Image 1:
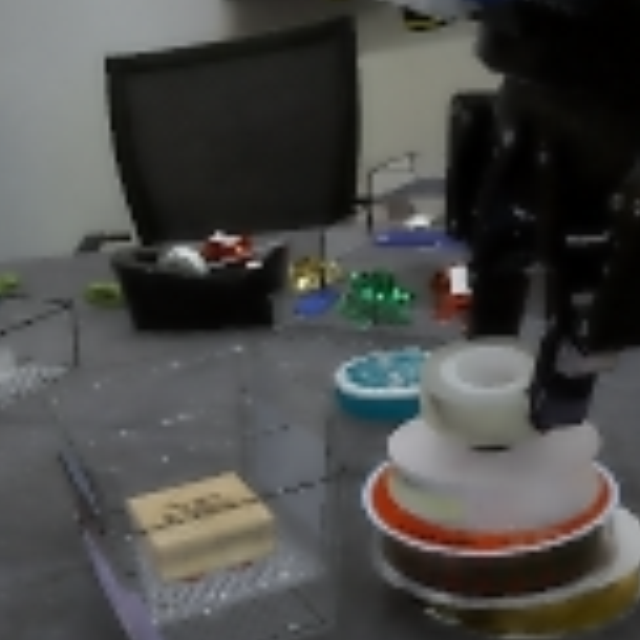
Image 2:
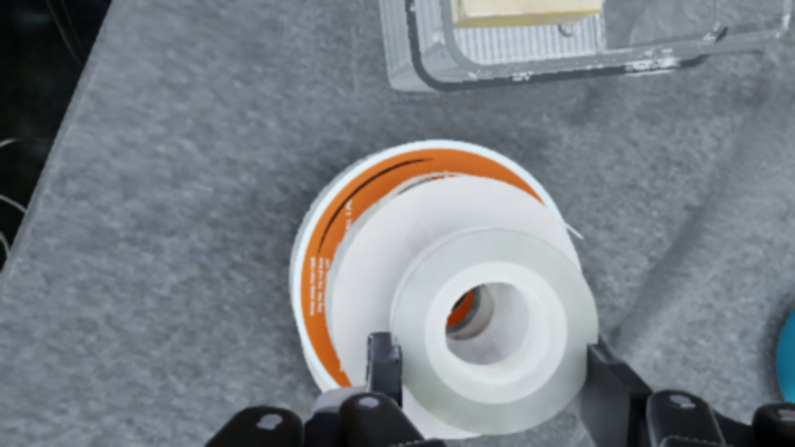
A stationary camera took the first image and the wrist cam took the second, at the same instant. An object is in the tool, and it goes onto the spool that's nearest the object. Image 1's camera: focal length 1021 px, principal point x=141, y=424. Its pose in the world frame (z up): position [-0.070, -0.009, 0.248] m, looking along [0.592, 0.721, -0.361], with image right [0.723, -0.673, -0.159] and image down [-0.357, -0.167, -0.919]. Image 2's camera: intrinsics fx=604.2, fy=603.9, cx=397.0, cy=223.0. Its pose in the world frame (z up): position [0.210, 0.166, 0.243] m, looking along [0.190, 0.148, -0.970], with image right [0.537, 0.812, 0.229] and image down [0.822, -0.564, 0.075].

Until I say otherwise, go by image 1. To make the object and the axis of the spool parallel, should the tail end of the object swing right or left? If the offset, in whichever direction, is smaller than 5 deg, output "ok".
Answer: ok
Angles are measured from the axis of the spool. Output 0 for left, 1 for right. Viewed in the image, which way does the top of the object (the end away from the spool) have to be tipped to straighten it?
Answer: 0
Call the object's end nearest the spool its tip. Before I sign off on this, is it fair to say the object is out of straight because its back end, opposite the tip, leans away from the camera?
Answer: No
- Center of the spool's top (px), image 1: x=490, y=440
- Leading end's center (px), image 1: x=489, y=408
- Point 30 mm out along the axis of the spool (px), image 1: x=488, y=372
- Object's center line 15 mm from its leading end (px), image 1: x=489, y=377
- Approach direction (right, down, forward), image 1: [0.16, 0.92, 0.36]
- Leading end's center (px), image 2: x=482, y=320
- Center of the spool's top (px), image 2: x=464, y=309
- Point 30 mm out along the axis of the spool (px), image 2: x=503, y=333
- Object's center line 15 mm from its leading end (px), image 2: x=492, y=330
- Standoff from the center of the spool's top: 14 mm
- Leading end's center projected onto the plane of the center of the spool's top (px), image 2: x=465, y=309
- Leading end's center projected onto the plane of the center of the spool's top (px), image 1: x=490, y=440
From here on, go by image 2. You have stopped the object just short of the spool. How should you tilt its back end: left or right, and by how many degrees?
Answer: Right, 11°
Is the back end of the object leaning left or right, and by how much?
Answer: Left, 11°
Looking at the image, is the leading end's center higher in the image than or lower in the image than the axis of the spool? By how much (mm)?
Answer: 0 mm
